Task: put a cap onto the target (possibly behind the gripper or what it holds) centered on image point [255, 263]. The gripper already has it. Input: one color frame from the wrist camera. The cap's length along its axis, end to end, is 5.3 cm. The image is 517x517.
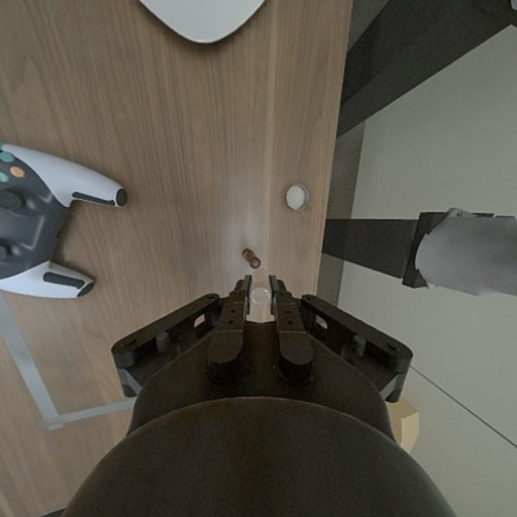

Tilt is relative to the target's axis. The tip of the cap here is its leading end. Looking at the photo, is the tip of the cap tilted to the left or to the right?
To the right.

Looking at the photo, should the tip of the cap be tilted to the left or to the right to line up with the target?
To the left.

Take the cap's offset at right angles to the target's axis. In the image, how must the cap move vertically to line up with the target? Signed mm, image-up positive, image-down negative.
+7.7 mm
